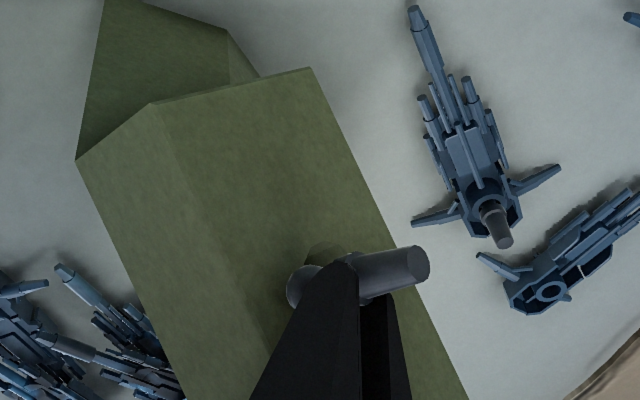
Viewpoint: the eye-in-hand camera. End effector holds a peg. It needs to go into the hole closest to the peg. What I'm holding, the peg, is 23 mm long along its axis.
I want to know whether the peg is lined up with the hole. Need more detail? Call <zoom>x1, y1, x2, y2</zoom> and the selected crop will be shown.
<zoom>50, 40, 410, 400</zoom>
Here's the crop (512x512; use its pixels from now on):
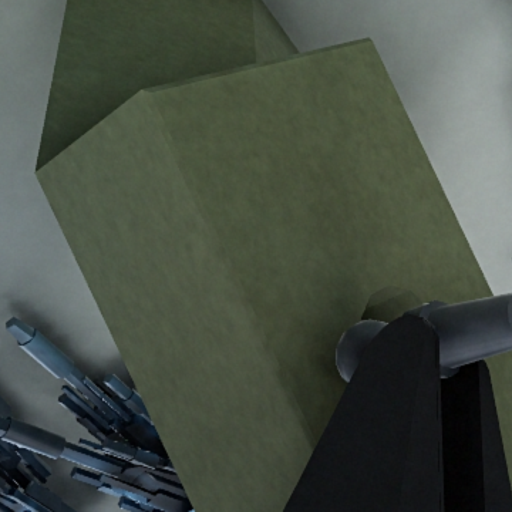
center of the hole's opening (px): [404, 341]
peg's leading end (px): [346, 362]
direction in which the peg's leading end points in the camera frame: [-0.71, 0.25, 0.66]
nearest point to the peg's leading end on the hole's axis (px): [422, 334]
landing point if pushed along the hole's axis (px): [328, 368]
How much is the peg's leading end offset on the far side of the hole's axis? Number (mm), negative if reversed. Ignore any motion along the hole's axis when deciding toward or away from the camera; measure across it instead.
-12.7
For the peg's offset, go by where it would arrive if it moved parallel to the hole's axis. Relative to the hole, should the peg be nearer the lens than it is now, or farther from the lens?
Farther
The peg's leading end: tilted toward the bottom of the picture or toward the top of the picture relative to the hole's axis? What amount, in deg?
up, 5 degrees
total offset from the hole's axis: 12.7 mm
